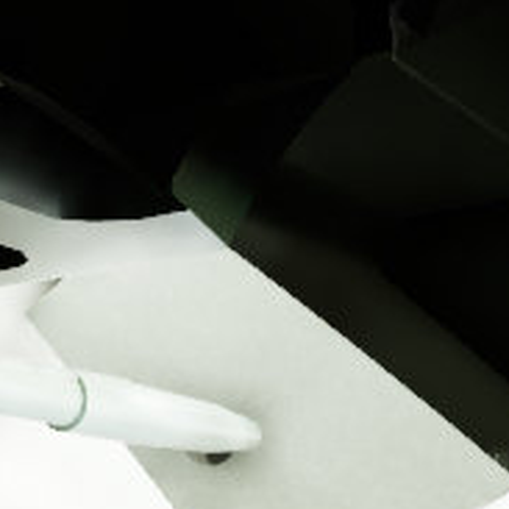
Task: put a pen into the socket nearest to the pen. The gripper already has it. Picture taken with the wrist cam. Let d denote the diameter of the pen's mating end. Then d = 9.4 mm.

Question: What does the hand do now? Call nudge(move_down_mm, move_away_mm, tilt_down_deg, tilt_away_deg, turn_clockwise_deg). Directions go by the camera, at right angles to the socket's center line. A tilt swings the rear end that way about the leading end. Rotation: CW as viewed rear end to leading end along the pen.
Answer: nudge(4.0, 6.3, -9, -15, 0)
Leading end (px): [245, 434]
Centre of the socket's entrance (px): [207, 439]
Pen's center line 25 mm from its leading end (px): [162, 419]
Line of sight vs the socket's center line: 17.2 deg
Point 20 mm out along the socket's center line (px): [173, 425]
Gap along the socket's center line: 2 mm
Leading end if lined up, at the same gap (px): [204, 438]
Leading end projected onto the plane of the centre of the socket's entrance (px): [248, 436]
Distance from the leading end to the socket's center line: 7 mm
